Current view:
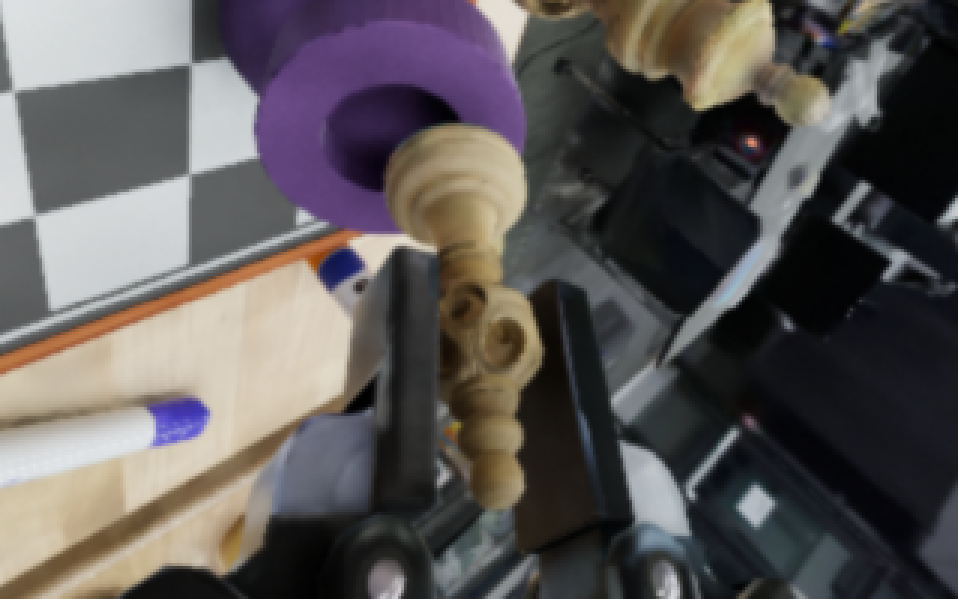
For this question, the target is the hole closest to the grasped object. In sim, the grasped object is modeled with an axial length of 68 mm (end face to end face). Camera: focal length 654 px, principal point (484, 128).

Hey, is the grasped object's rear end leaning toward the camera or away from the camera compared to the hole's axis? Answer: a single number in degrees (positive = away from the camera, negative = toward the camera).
-1

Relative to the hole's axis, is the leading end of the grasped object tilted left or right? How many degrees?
0°

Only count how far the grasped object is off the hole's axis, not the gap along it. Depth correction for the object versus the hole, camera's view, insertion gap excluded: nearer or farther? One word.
nearer

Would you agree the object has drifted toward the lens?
No

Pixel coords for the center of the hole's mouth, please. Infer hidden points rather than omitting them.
(394, 141)

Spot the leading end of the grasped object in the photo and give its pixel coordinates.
(454, 173)

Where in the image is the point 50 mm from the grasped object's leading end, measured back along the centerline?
(479, 380)

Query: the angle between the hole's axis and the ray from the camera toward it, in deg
38°

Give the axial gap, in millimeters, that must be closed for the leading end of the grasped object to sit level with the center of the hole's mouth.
10.2 mm

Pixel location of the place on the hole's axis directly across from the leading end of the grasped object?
(394, 171)

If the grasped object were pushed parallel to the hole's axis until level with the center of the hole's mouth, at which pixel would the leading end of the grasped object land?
(450, 144)

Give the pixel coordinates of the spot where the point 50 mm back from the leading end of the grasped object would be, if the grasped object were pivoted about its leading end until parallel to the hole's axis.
(482, 384)
